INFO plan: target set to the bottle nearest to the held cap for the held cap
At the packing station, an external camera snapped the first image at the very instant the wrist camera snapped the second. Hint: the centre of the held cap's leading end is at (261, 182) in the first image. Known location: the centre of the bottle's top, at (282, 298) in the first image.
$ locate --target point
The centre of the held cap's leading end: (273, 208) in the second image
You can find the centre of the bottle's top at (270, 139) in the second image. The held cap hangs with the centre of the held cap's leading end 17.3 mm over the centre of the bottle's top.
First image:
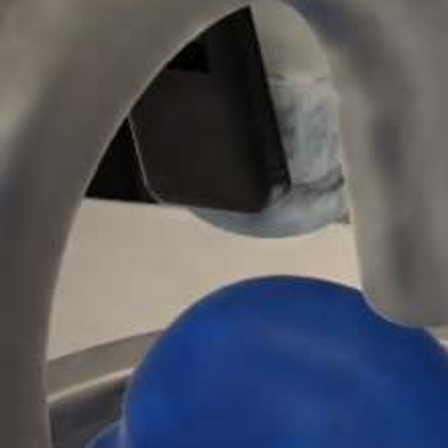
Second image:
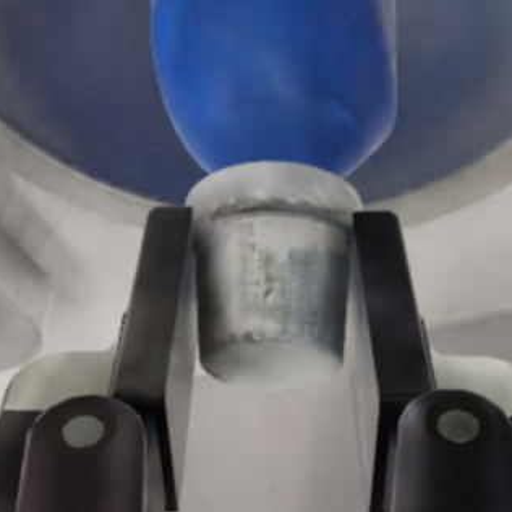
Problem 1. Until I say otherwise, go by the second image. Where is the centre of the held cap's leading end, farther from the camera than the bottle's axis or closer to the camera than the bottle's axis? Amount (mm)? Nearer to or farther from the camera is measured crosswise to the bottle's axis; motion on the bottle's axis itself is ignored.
Closer, 2.8 mm
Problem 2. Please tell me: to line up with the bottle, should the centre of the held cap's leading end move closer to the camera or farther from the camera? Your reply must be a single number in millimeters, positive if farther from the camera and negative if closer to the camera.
+2.8
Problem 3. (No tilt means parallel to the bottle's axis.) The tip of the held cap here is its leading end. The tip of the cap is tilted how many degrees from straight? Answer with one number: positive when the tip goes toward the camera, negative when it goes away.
+12°
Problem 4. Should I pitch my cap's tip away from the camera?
Yes.
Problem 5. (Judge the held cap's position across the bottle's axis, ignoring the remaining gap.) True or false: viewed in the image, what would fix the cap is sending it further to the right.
False
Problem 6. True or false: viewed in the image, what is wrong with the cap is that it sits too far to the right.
True
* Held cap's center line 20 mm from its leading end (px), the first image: (276, 64)
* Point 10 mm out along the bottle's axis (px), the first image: (277, 236)
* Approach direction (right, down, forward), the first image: [0.03, 0.88, 0.48]
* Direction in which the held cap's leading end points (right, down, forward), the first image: [-0.14, 0.80, 0.58]
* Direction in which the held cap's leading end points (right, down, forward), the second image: [0.02, -0.88, 0.47]
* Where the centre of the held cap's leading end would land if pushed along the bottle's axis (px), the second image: (276, 126)
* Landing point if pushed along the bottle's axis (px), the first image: (270, 289)
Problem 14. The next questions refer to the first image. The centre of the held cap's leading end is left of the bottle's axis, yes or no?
Yes
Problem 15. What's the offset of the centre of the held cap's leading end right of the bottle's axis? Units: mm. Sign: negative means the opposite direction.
-1.5
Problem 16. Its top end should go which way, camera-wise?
Away from the camera.
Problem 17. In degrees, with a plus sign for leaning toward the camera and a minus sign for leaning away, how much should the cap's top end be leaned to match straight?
-8°
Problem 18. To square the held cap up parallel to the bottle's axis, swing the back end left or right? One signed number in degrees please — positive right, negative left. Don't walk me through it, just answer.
-9
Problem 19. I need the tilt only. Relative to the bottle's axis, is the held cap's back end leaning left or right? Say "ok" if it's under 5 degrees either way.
Right
